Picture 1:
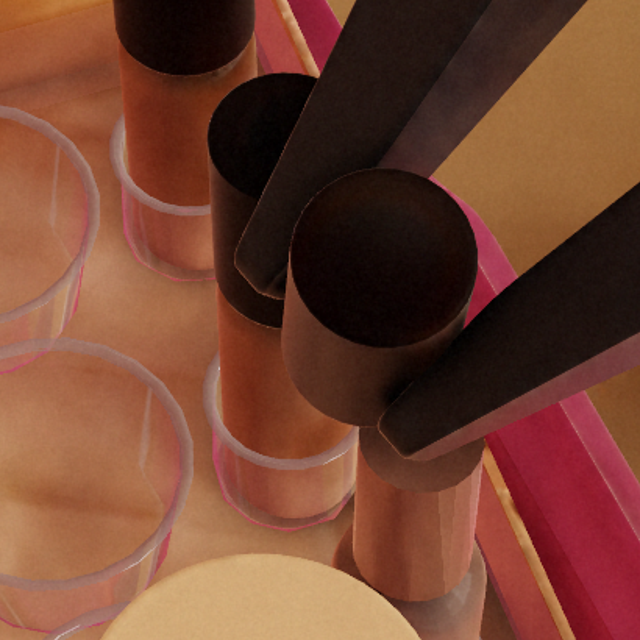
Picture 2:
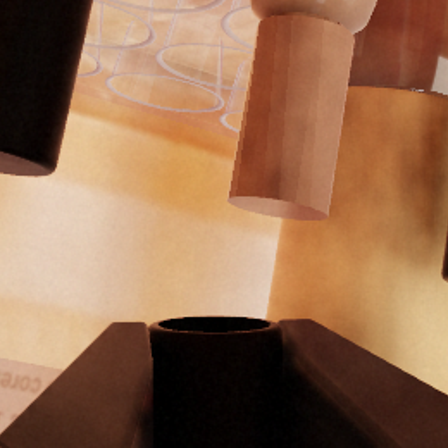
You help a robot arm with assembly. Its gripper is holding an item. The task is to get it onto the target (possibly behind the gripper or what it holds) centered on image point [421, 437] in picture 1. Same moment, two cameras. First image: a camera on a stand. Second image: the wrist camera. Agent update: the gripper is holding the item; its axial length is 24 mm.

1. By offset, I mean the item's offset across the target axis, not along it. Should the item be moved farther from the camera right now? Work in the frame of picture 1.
No

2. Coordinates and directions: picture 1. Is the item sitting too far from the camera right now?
Yes

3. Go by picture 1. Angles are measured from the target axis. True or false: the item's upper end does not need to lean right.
true

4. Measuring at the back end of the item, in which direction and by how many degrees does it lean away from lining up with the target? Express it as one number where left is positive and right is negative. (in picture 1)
-2°

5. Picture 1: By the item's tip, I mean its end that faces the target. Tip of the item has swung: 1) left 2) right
1

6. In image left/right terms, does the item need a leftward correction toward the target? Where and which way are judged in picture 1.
No

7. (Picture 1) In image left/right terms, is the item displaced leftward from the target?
Yes

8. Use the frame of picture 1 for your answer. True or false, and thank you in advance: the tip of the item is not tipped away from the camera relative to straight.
False

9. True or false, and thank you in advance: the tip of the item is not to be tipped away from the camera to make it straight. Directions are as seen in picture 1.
True
